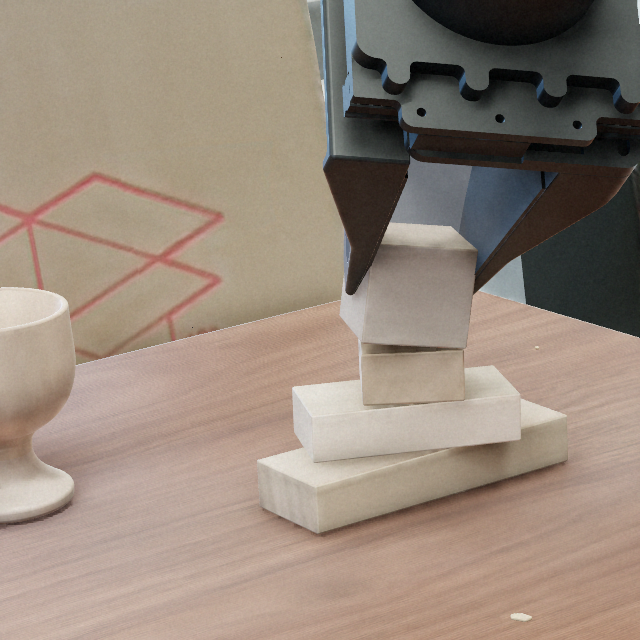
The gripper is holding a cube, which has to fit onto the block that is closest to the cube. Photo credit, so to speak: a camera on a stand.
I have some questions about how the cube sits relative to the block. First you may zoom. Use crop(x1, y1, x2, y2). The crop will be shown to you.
crop(300, 200, 520, 420)
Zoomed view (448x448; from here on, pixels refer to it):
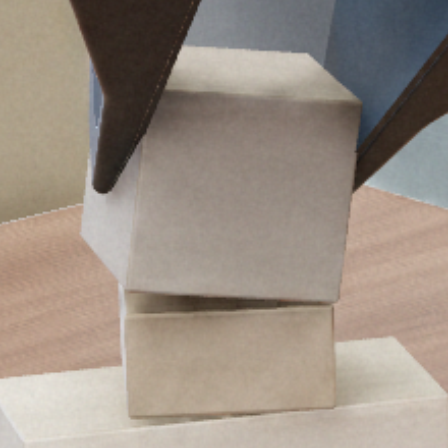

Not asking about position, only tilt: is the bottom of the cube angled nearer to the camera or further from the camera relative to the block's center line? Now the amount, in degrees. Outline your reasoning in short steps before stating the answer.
Bottom at (207, 270)
20 mm back along its center line: (225, 129)
If it were straight, that would be at (202, 129)
The difference has a component of 1.4 px further from the camera
At about 1.9 px/mm, that's 1.4 / 1.9 = 0.7 mm
Its upper end leans asin(0.7 / 20) = 2° that way, so its bottom points nearer to the camera
Answer: Nearer, 2°

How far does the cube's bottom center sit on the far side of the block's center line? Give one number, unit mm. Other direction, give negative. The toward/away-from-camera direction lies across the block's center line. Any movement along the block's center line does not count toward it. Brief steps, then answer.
Bottom at (207, 270), block at (223, 279)
Gap along the axis ≈ 2.7 mm
Pushed straight on, it lands at (208, 289)
Its miss has a component of 9.1 px nearer to the camera
Scale that way ≈ 2.09 px/mm
Offset = 9.1 / 2.09 = 4.4 mm
Answer: -4.4

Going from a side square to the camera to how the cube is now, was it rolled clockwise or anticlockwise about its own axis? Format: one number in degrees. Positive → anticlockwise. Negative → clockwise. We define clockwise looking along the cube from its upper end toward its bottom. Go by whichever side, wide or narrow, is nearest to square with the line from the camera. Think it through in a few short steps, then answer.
Across its bottom, its midline runs from (101, 264) to (312, 275)
Square to the camera, that would run from (98, 256) to (316, 284)
So it's rolled about 16° anticlockwise
Answer: 16

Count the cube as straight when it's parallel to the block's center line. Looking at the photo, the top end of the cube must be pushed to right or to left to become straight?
left

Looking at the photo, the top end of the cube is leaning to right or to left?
right

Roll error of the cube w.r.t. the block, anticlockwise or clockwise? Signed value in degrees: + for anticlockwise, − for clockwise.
11

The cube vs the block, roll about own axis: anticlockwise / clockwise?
Anticlockwise
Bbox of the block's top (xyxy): [115, 244, 335, 315]
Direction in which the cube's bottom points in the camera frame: [-0.11, 0.96, 0.25]
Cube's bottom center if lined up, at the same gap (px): (222, 260)
